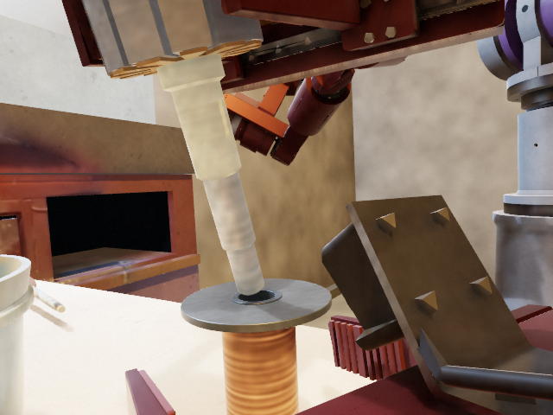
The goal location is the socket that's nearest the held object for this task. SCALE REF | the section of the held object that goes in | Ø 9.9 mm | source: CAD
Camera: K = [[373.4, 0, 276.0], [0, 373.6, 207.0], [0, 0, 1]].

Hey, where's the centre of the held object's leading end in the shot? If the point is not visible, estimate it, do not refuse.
(251, 288)
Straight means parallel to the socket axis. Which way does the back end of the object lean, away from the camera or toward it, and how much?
Toward the camera, 15 degrees.
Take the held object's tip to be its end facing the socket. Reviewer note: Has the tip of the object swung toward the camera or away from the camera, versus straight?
The tip has swung 15° away from the camera.
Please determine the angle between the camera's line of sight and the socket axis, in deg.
74°
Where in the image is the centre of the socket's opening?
(256, 295)
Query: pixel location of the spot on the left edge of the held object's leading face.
(238, 292)
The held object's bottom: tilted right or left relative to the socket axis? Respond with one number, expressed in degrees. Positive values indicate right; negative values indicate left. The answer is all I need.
11
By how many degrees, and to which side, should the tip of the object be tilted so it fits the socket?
11° to the left
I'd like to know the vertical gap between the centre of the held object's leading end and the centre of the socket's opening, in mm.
3 mm
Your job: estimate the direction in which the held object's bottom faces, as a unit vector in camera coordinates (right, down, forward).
[0.22, 0.92, 0.33]
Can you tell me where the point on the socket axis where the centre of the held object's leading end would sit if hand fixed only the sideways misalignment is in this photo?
(256, 286)
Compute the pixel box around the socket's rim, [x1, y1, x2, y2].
[238, 290, 275, 301]
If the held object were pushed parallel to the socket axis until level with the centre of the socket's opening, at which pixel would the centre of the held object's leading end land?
(252, 298)
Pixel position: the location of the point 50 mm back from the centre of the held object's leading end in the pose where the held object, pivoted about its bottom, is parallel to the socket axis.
(244, 151)
